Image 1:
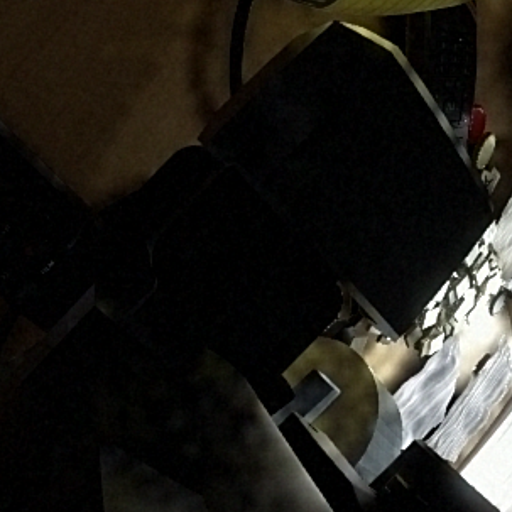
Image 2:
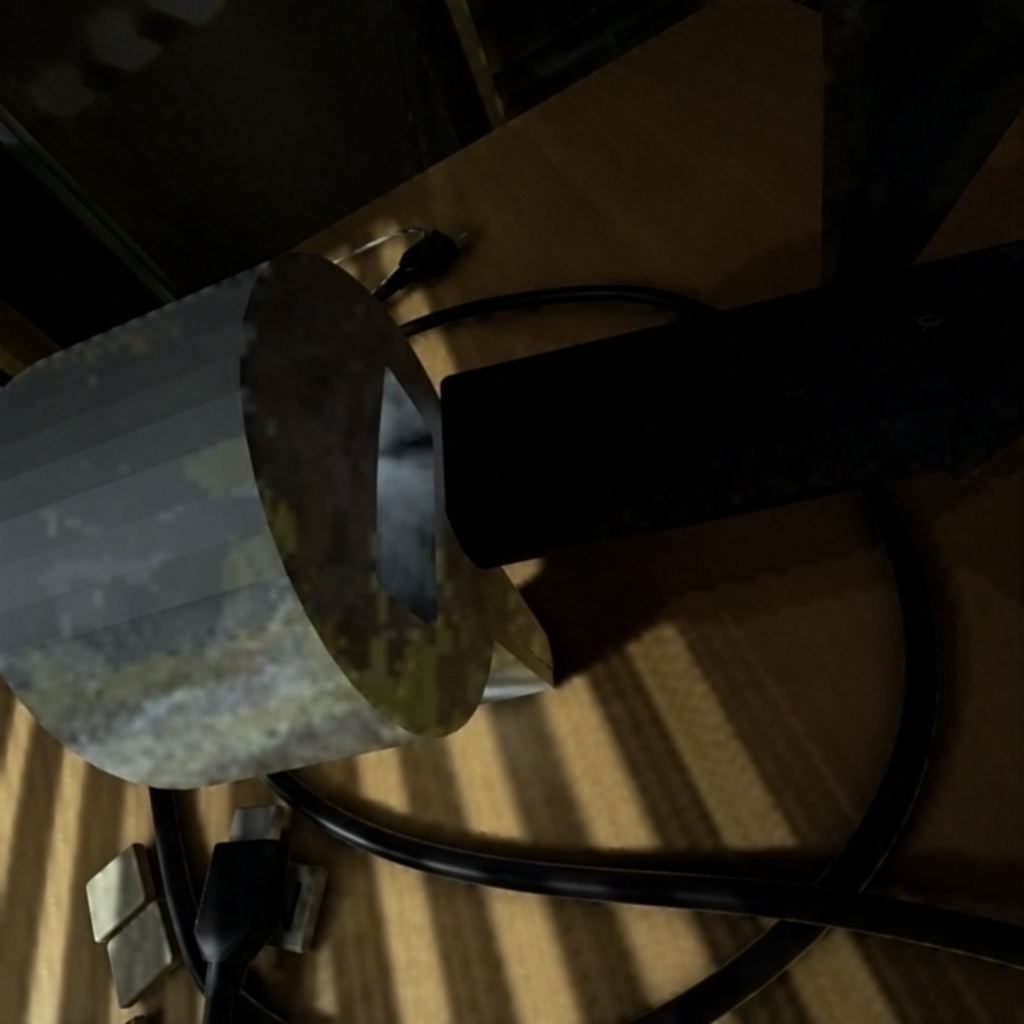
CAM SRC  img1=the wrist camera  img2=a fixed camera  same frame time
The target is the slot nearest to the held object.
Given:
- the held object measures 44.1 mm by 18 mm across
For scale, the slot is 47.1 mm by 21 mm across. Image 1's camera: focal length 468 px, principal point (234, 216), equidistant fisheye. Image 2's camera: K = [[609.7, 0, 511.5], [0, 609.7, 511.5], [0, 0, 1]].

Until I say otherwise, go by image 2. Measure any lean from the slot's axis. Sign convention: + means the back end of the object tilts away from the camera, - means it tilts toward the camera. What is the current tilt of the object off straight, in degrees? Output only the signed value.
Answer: +9
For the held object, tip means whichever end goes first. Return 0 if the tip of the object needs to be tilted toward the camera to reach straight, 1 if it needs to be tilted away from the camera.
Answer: 1
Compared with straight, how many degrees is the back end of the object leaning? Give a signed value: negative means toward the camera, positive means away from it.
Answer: +9°
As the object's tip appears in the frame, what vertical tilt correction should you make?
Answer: Tip tilted down
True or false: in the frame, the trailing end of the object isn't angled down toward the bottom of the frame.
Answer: False
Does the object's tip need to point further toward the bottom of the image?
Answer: Yes
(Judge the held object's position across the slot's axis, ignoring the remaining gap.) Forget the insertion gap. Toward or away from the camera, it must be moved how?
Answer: Toward the camera
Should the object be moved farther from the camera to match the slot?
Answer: No
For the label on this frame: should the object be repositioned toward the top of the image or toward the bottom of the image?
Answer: Bottom
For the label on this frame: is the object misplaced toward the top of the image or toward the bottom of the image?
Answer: Top
